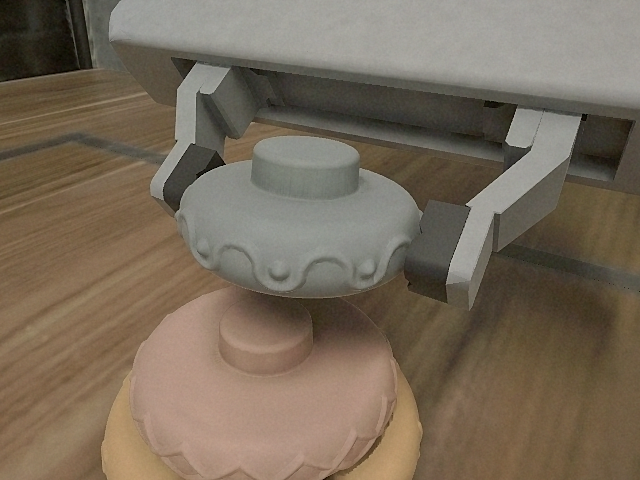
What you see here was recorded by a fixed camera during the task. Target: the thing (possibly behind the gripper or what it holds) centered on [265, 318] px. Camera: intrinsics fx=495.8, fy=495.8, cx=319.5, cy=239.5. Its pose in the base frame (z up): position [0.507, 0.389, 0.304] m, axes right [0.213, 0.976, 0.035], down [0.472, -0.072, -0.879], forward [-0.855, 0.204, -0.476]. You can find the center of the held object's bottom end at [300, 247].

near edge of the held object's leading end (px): [305, 303]
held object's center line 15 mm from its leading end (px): [304, 193]
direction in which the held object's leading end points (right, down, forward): [-0.08, 0.91, 0.41]
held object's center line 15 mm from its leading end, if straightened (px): [301, 194]
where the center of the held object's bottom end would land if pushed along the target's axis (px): [299, 312]
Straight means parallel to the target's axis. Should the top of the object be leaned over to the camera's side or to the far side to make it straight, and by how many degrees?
To the camera's side, 4 degrees.
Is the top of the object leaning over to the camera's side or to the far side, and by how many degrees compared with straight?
To the far side, 4 degrees.
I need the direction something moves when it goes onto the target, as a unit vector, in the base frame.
[0.00, 0.00, -1.00]
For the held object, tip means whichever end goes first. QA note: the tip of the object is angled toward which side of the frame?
Left
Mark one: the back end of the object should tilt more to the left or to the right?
left
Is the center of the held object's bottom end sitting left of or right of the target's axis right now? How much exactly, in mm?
9 mm right
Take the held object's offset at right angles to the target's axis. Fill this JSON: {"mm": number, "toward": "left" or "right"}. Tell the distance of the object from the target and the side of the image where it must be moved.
{"mm": 9, "toward": "left"}
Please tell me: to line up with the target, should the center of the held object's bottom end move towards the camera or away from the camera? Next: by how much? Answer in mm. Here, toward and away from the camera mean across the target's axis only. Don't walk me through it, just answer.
2 mm towards
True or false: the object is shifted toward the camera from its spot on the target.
False
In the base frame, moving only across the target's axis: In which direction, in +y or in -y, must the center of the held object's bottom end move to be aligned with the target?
-y
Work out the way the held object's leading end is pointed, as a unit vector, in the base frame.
[0.06, -0.06, -1.00]
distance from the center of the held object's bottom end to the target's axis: 10 mm
